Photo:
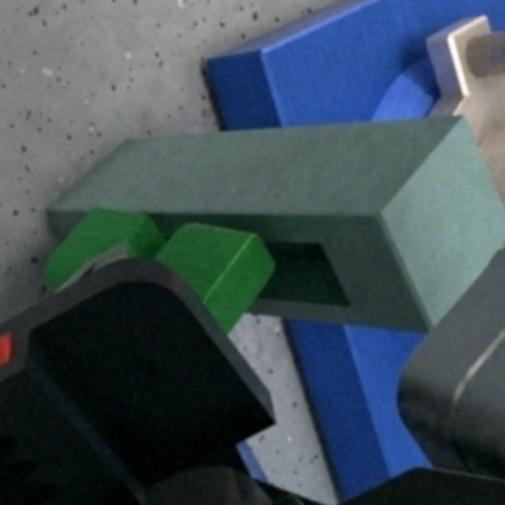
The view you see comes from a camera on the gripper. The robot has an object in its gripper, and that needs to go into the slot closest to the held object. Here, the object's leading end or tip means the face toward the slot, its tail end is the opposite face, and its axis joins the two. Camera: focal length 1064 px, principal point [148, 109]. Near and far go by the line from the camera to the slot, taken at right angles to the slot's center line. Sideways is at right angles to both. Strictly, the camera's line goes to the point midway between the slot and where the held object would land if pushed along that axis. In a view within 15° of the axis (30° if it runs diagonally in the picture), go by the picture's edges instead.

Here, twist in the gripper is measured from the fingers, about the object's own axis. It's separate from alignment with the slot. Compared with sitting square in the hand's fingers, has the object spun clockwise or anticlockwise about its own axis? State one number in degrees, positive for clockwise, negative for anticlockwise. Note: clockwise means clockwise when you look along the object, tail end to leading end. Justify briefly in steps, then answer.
Across its leading end, its midline runs from [169, 215] to [192, 250]
Square in the fingers, that would run from [167, 214] to [194, 250]
So it's rolled about 6° clockwise
Answer: 6

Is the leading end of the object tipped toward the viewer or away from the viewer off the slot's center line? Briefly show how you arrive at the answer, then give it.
If it were straight, the object would be seen about 58° from end-on
It's seen about 66° from end-on
Its tail end leans 66 - 58 = 8° away from the viewer, so its leading end points toward the viewer
Answer: Toward

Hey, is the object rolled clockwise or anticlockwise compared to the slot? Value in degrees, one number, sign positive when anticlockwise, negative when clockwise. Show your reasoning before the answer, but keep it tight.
Across its leading end, its midline runs from [169, 215] to [192, 250]
Matched to the slot, that would run from [167, 214] to [193, 250]
So it's rolled about 6° clockwise
Answer: -6
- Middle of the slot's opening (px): [236, 268]
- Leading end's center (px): [180, 232]
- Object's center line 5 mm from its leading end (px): [166, 250]
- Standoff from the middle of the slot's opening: 2.4 mm
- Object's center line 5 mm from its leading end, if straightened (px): [165, 247]
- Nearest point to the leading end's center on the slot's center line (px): [229, 276]
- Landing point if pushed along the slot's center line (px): [188, 225]
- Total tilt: 9°
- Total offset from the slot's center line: 12.9 mm
